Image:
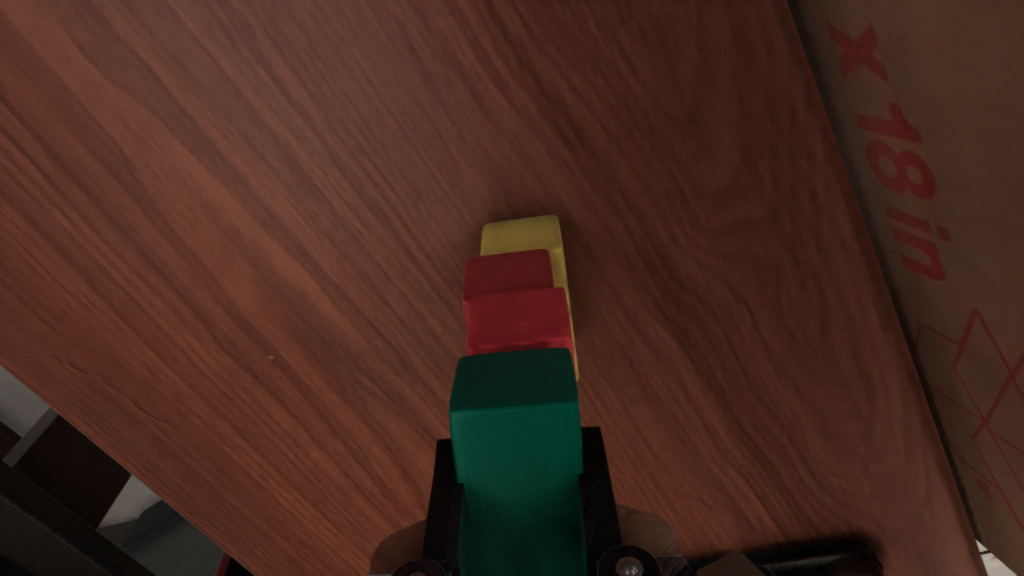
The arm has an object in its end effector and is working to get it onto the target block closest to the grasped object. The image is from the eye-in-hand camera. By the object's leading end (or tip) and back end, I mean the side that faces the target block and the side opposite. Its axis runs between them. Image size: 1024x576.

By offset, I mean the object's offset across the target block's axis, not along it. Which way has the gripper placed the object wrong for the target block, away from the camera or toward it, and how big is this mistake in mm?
Toward the camera, 2.0 mm.
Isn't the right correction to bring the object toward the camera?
No
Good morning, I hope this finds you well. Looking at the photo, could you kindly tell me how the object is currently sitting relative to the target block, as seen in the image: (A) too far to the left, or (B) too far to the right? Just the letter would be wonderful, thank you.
A
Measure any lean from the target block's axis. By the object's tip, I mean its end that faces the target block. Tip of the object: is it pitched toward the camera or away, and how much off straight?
Away, 10°
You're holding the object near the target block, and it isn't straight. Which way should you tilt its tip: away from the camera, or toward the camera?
toward
